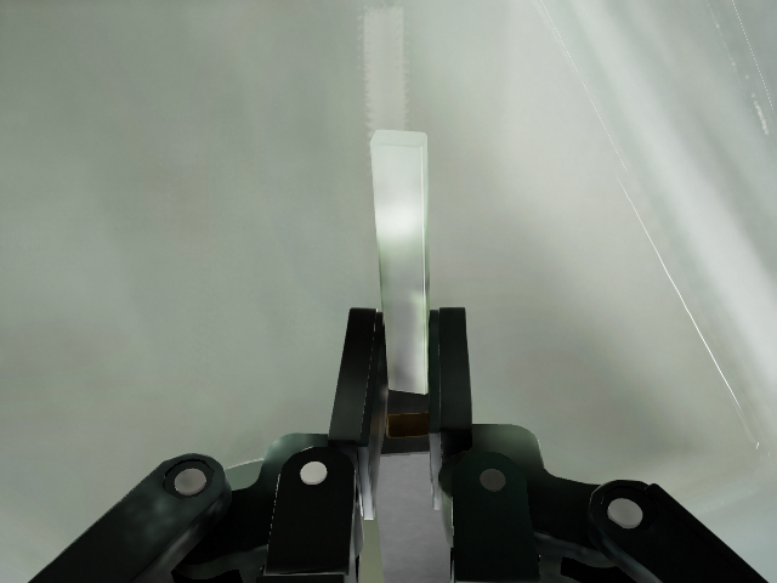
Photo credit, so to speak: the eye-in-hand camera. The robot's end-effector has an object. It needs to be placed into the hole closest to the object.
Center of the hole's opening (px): (412, 424)
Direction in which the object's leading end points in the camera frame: [0.05, 0.77, 0.63]
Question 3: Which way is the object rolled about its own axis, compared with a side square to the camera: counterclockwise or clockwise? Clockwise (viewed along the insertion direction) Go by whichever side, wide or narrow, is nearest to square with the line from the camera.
Clockwise
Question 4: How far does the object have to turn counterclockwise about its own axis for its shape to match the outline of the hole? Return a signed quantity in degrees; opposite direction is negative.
15
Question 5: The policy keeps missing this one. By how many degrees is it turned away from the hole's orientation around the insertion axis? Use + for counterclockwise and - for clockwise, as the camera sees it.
-15°
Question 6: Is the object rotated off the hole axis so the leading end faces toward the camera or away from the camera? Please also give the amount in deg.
Away, 2 degrees
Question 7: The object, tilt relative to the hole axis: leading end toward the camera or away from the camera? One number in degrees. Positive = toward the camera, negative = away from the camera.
-2
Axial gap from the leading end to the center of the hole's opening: 10.3 mm
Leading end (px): (409, 384)
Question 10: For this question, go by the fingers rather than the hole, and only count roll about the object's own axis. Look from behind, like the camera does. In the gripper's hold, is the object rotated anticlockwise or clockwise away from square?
It's rotated clockwise by 11 degrees.
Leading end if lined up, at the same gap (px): (410, 392)
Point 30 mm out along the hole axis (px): (407, 322)
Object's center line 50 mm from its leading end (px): (400, 188)
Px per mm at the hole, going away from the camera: 3.3
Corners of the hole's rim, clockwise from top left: (387, 415), (435, 412), (437, 434), (388, 437)
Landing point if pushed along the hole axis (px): (411, 417)
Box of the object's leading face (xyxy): [386, 374, 432, 395]
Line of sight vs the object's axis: 44 degrees
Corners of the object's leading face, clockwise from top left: (391, 374), (432, 379), (428, 395), (386, 390)
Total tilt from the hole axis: 2 degrees
